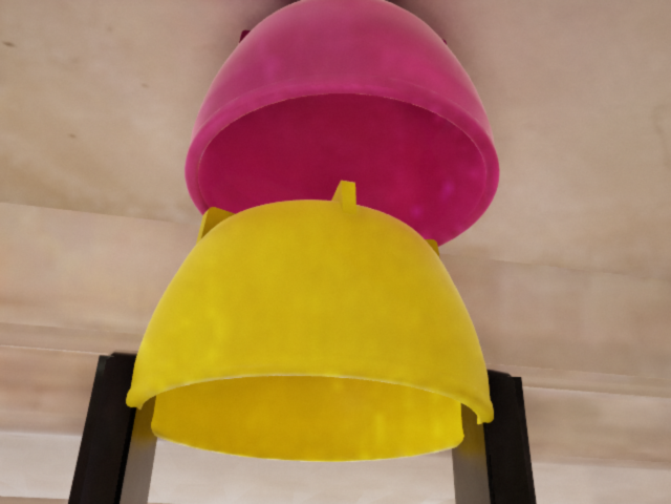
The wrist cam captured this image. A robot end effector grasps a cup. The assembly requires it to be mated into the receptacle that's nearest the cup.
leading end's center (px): (317, 243)
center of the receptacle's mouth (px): (341, 194)
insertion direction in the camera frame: [0.01, -0.87, 0.49]
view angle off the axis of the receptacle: 55°
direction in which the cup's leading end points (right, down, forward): [0.02, -0.88, 0.47]
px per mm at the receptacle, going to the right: 5.3
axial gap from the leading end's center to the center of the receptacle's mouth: 8.9 mm
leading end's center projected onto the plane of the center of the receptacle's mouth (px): (318, 204)
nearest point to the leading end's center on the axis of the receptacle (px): (341, 234)

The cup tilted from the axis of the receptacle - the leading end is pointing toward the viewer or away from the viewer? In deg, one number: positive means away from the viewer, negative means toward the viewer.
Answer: -1

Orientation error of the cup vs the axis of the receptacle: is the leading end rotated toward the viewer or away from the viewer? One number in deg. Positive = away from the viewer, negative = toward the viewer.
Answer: -1

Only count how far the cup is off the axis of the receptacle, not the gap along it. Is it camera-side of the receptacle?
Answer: No.

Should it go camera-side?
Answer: Yes.
